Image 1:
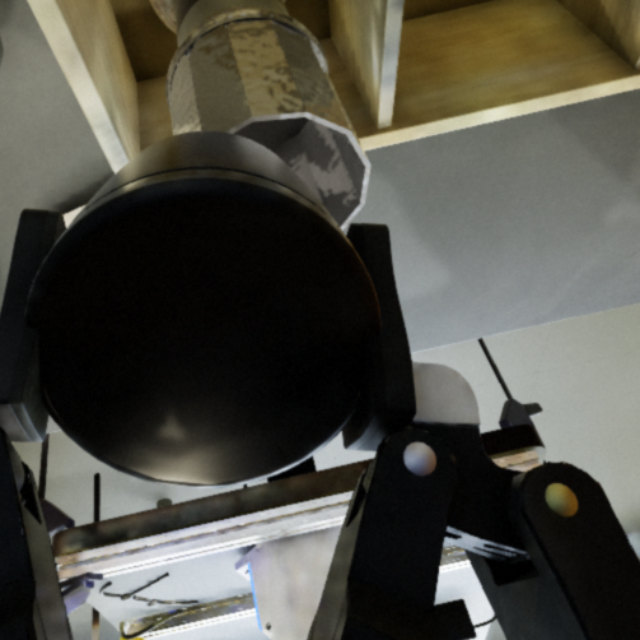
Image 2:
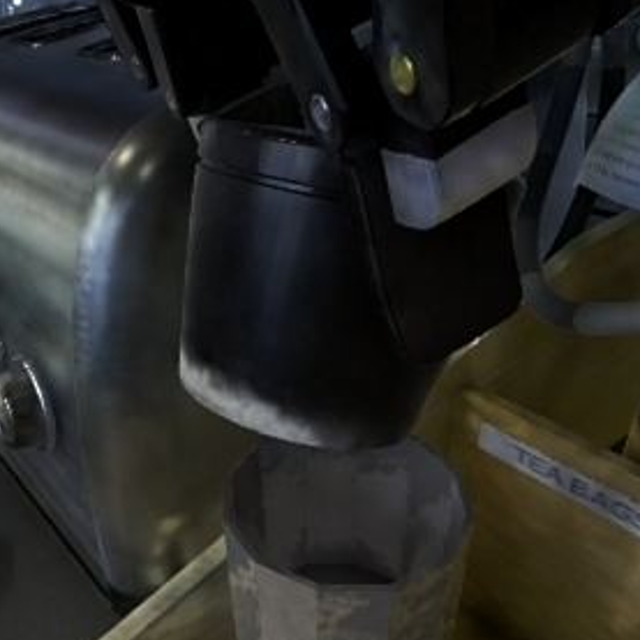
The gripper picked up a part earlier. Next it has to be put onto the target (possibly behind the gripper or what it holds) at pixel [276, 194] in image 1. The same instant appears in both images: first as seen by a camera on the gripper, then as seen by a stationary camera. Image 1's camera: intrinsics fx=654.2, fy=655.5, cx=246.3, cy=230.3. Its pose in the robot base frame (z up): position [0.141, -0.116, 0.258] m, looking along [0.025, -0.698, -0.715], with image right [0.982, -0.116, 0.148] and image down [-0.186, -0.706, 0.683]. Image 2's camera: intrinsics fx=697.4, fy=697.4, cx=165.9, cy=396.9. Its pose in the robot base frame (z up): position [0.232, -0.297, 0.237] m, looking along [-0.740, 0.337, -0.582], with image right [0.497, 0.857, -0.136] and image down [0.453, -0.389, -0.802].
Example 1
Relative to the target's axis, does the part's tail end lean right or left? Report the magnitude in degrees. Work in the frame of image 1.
left, 1°
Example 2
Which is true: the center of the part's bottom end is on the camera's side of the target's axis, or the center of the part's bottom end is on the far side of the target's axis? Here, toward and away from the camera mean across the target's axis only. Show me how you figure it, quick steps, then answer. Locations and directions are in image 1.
Image 1: leading end at (207, 234), target at (276, 194)
Image 2: leading end at (293, 397), target at (341, 493)
Let g be the gap along the axis, d the offset away from image 1's camera, and s the offset to the right in image 1
s ≈ -18.6 mm
In image 1 it looks 4.5 mm out along the axis: 0.67 g + 0.74 d + 0.06 s = 4.5
In image 2 it looks 20.0 mm out along the axis: 0.72 g - 0.49 d - 0.5 s = 20.0
Solving: g = 12.4 mm, d = -3.6 mm
Final answer: camera's side
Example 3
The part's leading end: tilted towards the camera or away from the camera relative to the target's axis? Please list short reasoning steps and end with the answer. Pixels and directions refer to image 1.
If it were straight, the part would be seen about 44° from end-on
It's seen about 22° from end-on
Its tail end leans 44 - 22 = 22° towards the camera, so its leading end points away from the camera
Final answer: away
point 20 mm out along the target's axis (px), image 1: (291, 250)
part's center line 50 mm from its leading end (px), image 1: (207, 346)
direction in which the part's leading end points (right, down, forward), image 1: [-0.06, -0.37, 0.93]
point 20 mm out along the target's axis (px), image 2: (343, 416)
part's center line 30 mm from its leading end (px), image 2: (331, 259)
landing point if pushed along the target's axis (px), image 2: (295, 441)
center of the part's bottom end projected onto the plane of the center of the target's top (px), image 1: (202, 199)
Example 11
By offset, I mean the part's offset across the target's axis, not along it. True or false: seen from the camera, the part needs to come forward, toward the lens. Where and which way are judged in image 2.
True
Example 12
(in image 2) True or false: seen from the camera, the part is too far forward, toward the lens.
False
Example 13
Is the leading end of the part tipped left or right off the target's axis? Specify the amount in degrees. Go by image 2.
left, 16°
